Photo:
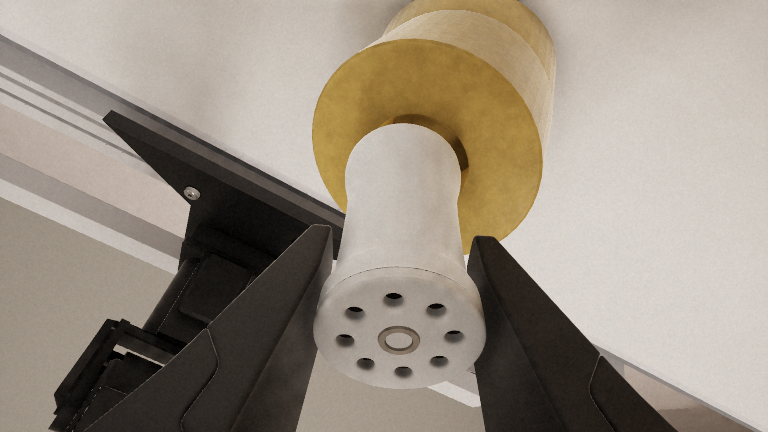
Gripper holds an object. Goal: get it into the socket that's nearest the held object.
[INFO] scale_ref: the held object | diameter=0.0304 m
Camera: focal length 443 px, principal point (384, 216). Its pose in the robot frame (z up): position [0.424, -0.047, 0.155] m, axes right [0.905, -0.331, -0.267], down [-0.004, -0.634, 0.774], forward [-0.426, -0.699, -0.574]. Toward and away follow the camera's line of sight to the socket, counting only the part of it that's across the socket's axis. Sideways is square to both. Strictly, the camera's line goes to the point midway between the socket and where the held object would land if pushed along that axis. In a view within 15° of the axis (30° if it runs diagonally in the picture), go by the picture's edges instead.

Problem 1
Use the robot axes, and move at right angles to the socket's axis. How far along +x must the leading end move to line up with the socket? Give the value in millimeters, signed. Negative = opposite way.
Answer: -1

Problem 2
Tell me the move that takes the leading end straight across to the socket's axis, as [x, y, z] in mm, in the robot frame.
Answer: [-0.9, -3.5, 1.1]

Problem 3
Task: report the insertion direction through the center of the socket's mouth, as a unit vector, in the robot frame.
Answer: [0.00, -0.31, -0.95]

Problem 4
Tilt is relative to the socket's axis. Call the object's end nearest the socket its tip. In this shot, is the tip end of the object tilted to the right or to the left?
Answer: It's tilted to the left.

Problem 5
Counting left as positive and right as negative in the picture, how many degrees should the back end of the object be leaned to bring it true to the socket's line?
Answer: 16°

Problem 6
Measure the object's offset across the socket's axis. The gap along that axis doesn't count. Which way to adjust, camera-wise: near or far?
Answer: Far.

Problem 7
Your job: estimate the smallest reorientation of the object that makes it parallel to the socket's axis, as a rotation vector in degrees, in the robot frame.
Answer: [-5, -17, 5]

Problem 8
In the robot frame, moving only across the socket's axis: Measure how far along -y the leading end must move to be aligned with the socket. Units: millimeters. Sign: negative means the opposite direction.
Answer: 3
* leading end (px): (402, 173)
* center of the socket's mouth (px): (416, 163)
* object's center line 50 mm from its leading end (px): (399, 315)
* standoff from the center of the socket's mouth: 13 mm
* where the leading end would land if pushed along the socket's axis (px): (417, 152)
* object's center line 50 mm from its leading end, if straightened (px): (314, 299)
